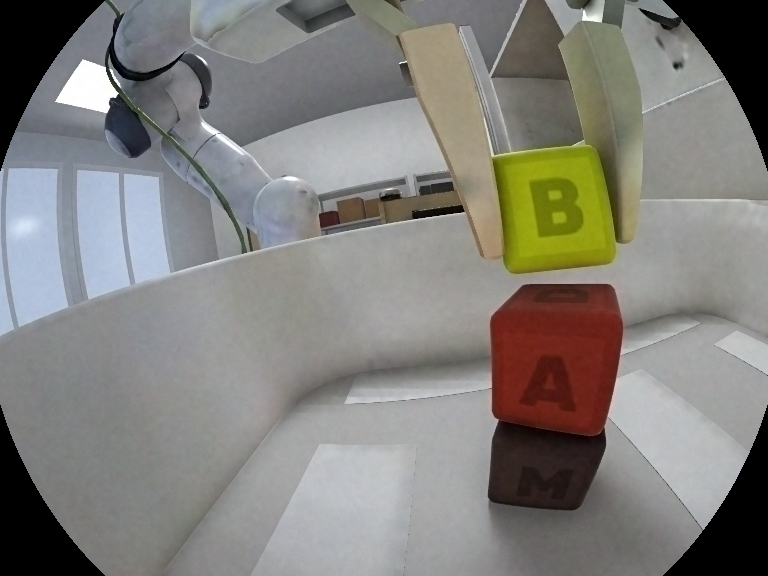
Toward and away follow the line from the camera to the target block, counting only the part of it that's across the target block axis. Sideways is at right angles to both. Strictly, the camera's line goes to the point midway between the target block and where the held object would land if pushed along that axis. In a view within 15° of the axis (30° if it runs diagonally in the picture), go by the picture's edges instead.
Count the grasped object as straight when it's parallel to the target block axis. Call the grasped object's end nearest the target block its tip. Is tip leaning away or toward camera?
toward
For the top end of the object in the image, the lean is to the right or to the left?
left
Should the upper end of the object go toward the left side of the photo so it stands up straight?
No
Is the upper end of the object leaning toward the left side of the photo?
Yes
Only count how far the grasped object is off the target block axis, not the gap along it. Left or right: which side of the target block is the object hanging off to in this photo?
left
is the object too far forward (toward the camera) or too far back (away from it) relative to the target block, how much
too far back, 15 mm
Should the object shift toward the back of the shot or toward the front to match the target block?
Toward the front
